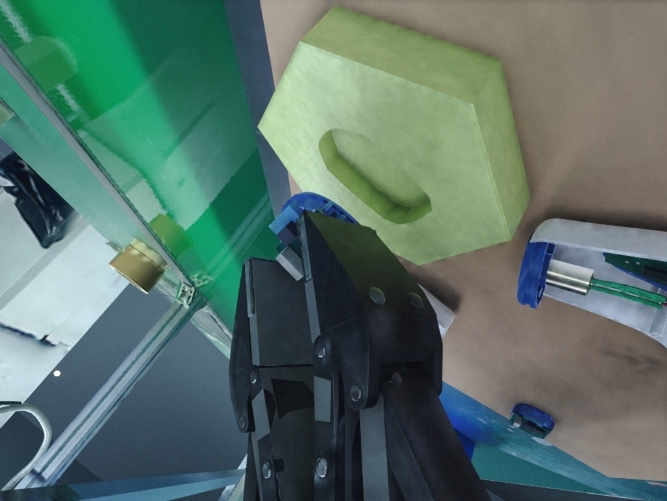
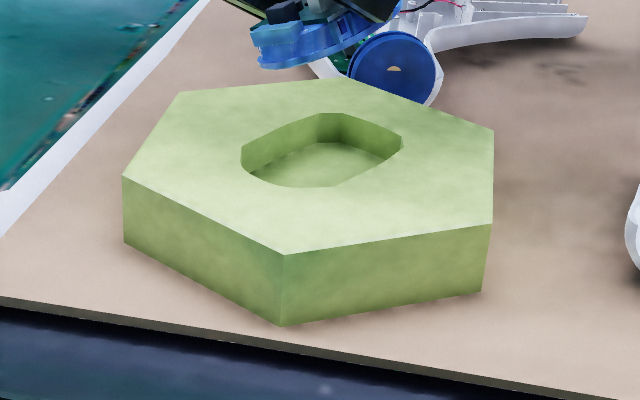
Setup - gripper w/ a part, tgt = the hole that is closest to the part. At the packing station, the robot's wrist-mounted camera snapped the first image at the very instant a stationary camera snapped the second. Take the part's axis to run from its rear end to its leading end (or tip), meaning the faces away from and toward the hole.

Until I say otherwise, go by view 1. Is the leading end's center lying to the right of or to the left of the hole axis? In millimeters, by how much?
Right, 3.1 mm
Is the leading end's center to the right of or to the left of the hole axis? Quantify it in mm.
Right, 3.1 mm
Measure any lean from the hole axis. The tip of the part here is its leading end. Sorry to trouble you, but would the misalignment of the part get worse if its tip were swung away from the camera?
Yes
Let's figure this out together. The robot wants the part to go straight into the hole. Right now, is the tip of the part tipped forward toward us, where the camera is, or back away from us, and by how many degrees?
Back away from us, 22.5 degrees.
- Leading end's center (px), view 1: [337, 243]
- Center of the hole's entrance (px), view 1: [371, 178]
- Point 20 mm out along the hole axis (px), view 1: [346, 215]
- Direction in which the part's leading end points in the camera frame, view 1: [0.45, -0.54, 0.71]
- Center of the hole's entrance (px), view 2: [320, 149]
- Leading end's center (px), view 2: [332, 41]
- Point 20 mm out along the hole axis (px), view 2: [324, 84]
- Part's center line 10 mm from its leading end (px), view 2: [321, 6]
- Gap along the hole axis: 31.8 mm
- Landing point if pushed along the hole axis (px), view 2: [325, 145]
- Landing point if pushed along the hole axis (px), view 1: [378, 183]
